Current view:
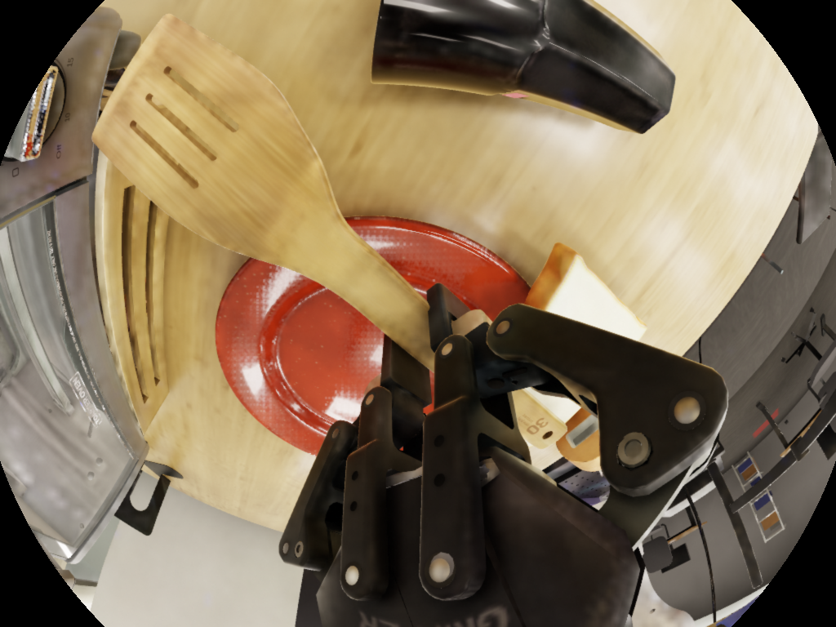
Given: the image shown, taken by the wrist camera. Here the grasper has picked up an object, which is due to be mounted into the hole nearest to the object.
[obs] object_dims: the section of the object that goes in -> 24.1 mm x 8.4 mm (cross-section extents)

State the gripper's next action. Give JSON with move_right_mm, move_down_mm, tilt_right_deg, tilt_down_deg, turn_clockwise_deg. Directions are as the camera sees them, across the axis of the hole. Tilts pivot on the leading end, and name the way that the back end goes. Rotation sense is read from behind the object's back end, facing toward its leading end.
{"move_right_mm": 16.1, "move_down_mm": -12.5, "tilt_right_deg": 0, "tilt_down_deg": -1, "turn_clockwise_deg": 0}
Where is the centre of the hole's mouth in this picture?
[584, 429]
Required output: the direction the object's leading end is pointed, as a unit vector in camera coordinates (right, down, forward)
[0.68, 0.59, 0.44]
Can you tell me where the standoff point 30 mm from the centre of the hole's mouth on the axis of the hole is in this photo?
[572, 415]
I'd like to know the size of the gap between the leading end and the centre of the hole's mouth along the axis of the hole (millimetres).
36.6
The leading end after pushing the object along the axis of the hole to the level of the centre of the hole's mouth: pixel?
[571, 452]
